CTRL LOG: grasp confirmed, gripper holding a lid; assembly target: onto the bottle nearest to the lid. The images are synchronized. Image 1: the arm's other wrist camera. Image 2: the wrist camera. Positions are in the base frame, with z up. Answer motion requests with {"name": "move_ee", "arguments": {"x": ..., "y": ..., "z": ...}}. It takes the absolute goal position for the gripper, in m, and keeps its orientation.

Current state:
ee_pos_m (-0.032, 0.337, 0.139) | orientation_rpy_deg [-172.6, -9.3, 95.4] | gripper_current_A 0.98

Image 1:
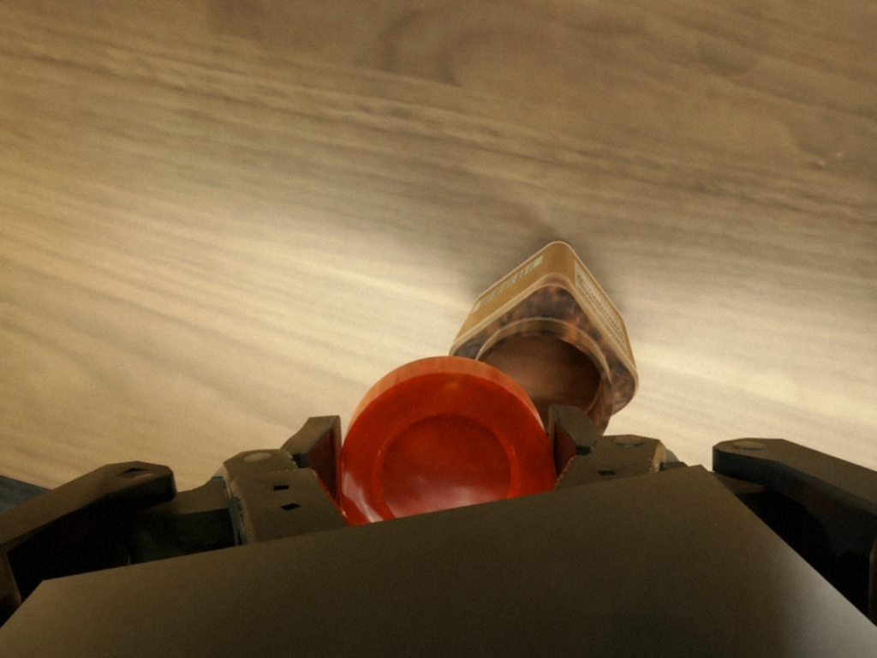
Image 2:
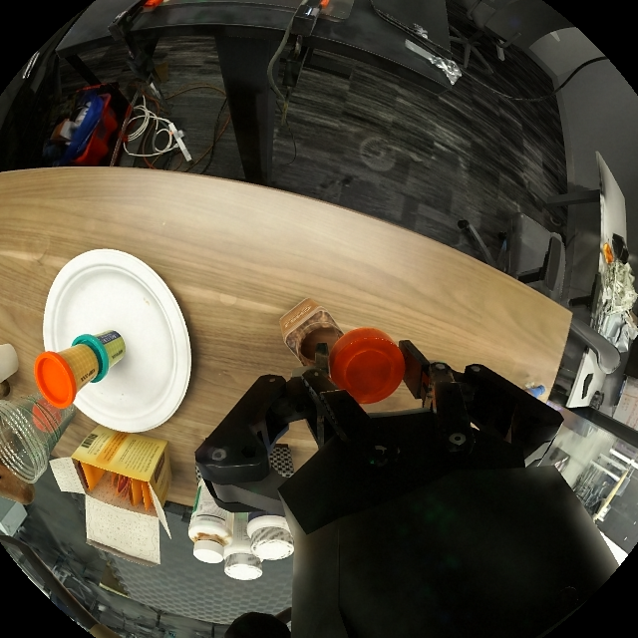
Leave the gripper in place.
{"name": "move_ee", "arguments": {"x": -0.032, "y": 0.337, "z": 0.139}}
